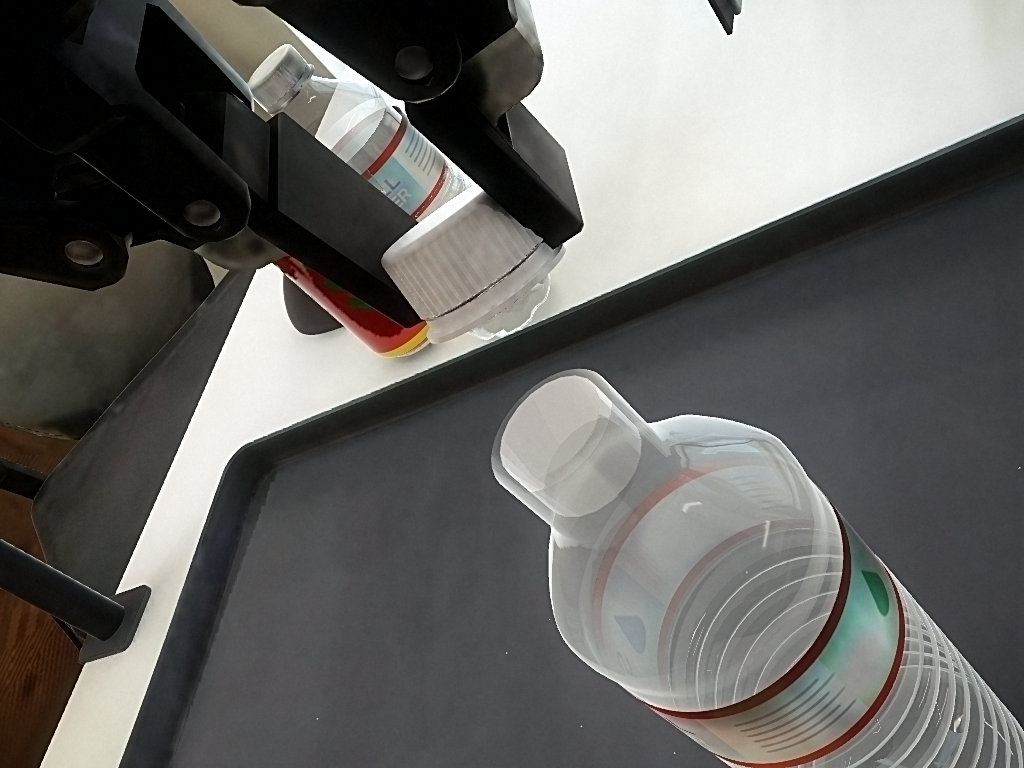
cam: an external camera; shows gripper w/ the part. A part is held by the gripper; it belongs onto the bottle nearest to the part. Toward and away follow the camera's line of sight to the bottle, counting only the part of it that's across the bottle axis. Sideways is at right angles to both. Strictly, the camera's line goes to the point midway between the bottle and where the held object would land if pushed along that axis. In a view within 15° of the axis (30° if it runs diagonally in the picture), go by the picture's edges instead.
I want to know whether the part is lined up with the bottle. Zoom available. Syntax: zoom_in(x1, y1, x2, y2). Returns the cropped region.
zoom_in(380, 150, 780, 550)
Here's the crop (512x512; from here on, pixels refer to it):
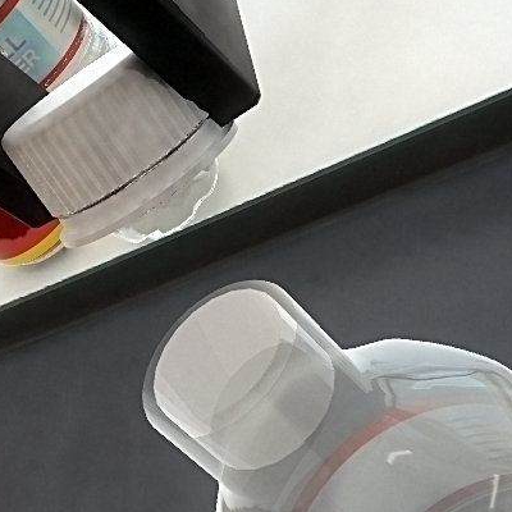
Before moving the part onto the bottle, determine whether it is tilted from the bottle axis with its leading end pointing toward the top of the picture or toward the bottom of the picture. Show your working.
Leading end at [152, 187]
10 mm back along its center line: [107, 123]
If it were straight, that would be at [103, 137]
The difference has a component of 13.3 px toward the top of the picture
At about 7.92 px/mm, that's 13.3 / 7.92 = 1.7 mm
Its tail end leans asin(1.7 / 10) = 10° that way, so its leading end points toward the bottom of the picture
Answer: down
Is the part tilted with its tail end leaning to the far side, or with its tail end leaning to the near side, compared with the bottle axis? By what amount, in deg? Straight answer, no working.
19 degrees to the far side
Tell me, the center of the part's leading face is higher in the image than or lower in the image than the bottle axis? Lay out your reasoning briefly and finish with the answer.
Leading end at [152, 187], bottle at [215, 352]
Gap along the axis ≈ 24.7 mm
Pushed straight on, it lands at [258, 296]
Its miss has a component of 69.4 px toward the top of the picture
Scale that way ≈ 7.14 px/mm
Offset = 69.4 / 7.14 = 9.7 mm
Answer: higher
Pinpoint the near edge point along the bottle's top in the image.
[250, 390]
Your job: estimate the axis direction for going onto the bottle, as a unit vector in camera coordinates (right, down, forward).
[0.60, 0.57, 0.56]
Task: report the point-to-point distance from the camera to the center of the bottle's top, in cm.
17.5 cm
